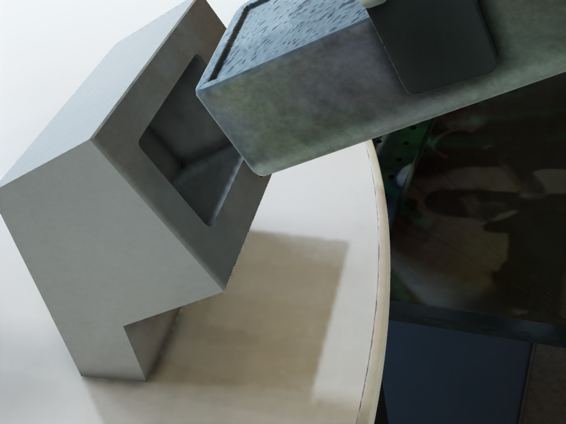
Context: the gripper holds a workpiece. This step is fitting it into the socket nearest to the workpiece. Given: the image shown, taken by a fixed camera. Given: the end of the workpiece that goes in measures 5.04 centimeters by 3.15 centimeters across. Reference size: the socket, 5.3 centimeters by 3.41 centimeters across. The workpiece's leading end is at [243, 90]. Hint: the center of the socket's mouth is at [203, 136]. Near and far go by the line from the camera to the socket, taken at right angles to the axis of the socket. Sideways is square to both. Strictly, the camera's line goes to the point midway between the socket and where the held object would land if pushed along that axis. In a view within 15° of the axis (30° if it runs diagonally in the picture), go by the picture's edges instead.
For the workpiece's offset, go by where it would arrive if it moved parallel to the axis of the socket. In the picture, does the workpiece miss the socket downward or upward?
It misses upward in the picture.

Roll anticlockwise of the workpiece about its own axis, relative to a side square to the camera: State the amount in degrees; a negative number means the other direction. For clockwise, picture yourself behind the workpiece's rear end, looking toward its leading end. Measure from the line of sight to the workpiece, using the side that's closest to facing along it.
+24

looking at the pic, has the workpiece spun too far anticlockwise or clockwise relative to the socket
anticlockwise

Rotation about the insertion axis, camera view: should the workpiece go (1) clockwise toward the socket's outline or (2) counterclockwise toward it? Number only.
1

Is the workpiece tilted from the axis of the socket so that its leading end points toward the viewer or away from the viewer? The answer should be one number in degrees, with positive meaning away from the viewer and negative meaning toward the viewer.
-1

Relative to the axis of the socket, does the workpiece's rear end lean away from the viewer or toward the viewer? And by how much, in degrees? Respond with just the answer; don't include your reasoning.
away, 1°

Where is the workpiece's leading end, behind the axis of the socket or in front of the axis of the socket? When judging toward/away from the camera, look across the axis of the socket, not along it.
in front

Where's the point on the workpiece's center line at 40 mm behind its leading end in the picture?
[364, 39]

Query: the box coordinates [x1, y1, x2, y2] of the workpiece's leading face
[189, 8, 287, 179]

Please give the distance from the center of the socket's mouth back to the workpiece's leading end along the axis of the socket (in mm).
20.8 mm

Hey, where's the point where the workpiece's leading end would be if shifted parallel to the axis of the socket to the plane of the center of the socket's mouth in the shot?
[191, 116]

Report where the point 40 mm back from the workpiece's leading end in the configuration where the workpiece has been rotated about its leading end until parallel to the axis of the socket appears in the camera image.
[359, 30]
